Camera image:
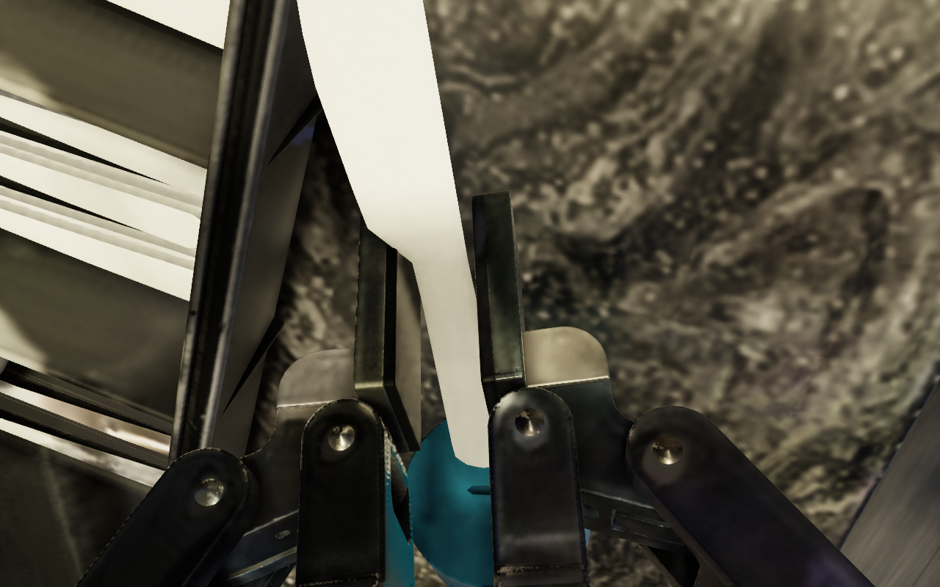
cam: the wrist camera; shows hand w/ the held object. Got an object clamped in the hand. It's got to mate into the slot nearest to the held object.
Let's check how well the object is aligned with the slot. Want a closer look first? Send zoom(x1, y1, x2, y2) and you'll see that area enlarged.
zoom(430, 380, 600, 550)
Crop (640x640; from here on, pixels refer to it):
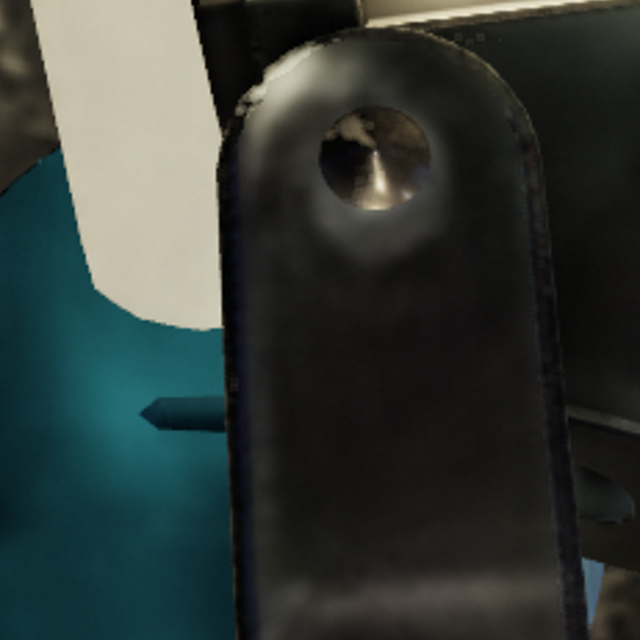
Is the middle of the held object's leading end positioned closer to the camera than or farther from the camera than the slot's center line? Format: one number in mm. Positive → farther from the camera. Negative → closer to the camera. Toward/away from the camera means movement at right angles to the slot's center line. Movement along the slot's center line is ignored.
0.4
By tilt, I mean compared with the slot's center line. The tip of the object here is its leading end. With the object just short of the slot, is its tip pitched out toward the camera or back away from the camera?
Out toward the camera
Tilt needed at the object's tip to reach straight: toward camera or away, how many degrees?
Away, 5°
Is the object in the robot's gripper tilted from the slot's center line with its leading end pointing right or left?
Left
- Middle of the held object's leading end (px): (205, 318)
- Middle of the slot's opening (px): (240, 414)
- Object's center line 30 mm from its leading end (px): (143, 89)
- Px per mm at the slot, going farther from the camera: 14.4
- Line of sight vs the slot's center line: 18 degrees
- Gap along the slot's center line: 18.6 mm
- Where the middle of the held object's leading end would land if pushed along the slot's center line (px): (239, 408)
